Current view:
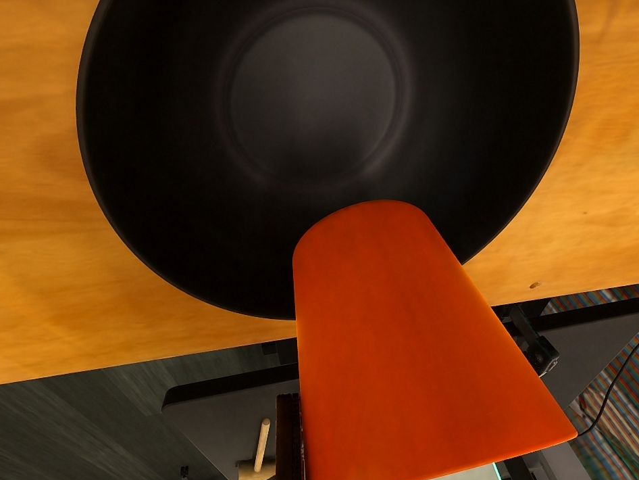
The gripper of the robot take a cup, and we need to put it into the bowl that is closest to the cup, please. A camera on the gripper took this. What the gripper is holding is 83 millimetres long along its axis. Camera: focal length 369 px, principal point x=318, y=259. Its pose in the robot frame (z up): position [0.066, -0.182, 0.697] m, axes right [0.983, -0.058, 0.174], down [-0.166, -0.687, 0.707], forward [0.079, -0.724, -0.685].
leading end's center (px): x=359, y=242
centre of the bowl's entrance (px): x=343, y=183
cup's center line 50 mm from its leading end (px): x=399, y=360
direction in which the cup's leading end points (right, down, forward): [-0.22, -0.83, 0.51]
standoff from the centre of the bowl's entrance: 6 mm
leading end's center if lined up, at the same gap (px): x=347, y=193
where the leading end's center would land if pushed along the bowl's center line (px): x=355, y=231
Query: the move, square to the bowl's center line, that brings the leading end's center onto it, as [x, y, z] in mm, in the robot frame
[-5.0, 25.1, 0.0]
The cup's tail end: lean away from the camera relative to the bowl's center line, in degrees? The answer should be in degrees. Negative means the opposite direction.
13
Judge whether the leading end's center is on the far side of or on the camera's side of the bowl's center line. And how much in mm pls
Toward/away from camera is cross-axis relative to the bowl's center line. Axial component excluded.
far side, 25 mm
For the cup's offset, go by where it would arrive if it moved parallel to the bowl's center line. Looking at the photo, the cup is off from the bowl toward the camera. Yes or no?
No
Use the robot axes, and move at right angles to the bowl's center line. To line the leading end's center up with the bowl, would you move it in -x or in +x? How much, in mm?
-x, 5 mm
